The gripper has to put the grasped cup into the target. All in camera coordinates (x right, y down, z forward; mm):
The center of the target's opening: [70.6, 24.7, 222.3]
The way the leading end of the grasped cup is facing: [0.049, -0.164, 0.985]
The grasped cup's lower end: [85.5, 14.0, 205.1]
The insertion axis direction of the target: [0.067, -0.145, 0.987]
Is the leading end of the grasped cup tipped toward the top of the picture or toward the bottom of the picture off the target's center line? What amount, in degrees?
up, 1°
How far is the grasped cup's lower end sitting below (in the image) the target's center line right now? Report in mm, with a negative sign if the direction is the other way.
-13
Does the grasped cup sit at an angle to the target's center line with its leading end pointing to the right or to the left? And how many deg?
left, 1°
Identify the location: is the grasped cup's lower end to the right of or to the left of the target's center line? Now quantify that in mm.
right, 16 mm
